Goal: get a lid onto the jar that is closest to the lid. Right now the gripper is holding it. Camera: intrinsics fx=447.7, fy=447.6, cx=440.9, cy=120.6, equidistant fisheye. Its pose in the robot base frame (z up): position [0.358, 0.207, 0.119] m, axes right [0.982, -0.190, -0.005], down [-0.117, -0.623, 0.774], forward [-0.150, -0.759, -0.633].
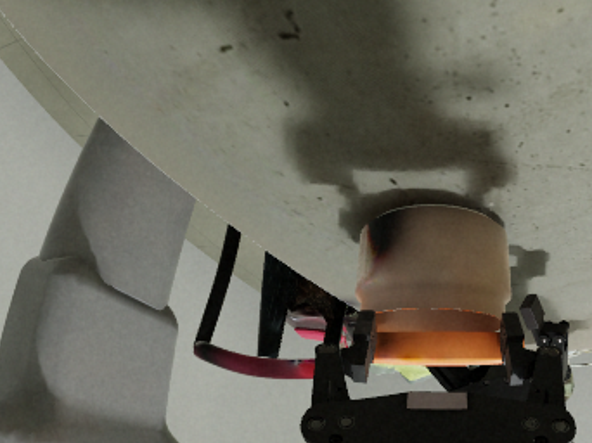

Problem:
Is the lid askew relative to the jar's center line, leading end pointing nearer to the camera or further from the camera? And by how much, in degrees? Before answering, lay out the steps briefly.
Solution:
If it were straight, the lid would be seen about 79° from end-on
It's seen about 86° from end-on
Its tail end leans 86 - 79 = 7° further from the camera, so its leading end points nearer to the camera
=> Nearer, 7 deg

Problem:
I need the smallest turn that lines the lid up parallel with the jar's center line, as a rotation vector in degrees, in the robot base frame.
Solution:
[-7, 1, 0]

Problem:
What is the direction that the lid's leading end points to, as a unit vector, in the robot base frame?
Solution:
[0.02, 0.12, -0.99]

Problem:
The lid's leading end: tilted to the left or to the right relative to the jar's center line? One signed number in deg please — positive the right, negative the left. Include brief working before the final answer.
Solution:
Leading end at (439, 339)
10 mm back along its center line: (439, 357)
If it were straight, that would be at (439, 356)
The difference has a component of 0.1 px to the right
At about 1.89 px/mm, that's 0.1 / 1.89 = 0.1 mm
Its tail end leans asin(0.1 / 10) = 1° that way, so its leading end points to the left
=> -1

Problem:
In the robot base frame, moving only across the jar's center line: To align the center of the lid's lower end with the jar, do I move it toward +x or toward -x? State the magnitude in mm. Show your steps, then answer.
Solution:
Move to the right ≈ -4.0 mm, along [0.98, -0.20, 0.00]
Move further from the camera ≈ 13.1 mm, along [-0.20, -0.98, 0.00]
x: -4.0 × 0.98 + 13.1 × -0.2 = -6.5 mm
=> -x, 6.5 mm

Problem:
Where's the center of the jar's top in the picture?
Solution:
(432, 326)

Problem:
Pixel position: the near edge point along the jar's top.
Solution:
(432, 307)

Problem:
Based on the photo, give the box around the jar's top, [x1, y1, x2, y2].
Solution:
[359, 307, 505, 340]

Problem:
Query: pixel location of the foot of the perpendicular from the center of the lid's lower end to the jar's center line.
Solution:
(432, 343)

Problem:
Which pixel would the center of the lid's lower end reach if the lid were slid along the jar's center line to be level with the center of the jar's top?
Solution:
(439, 321)
